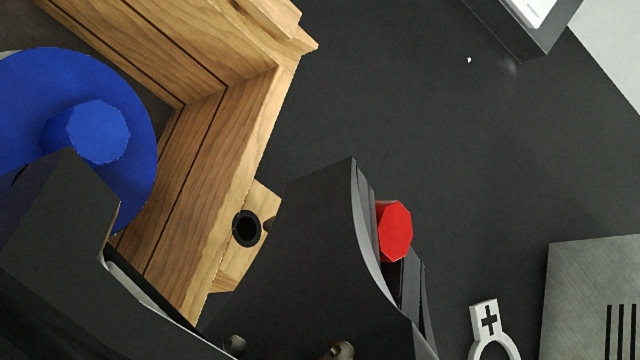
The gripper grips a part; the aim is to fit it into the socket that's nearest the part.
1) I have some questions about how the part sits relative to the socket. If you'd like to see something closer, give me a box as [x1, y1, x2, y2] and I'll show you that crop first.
[200, 180, 300, 280]
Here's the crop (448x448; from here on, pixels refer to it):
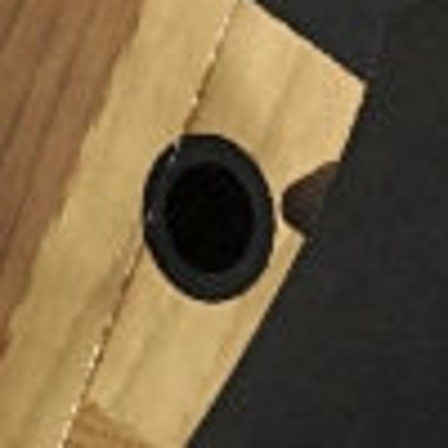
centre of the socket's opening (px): [210, 217]
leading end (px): [293, 204]
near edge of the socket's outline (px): [165, 225]
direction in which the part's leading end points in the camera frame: [-0.75, 0.01, 0.67]
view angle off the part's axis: 44°
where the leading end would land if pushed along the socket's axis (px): [259, 211]
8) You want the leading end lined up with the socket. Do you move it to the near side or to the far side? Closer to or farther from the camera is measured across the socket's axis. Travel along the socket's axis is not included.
near side
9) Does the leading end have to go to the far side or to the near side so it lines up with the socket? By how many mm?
near side, 4.2 mm
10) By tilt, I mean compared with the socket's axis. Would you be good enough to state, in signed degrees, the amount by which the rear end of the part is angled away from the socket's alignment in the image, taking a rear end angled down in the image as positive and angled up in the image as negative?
+9°
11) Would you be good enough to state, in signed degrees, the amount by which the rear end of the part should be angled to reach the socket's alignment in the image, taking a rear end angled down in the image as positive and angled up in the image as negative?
-9°
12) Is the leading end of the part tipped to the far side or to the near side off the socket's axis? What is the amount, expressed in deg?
near side, 2°
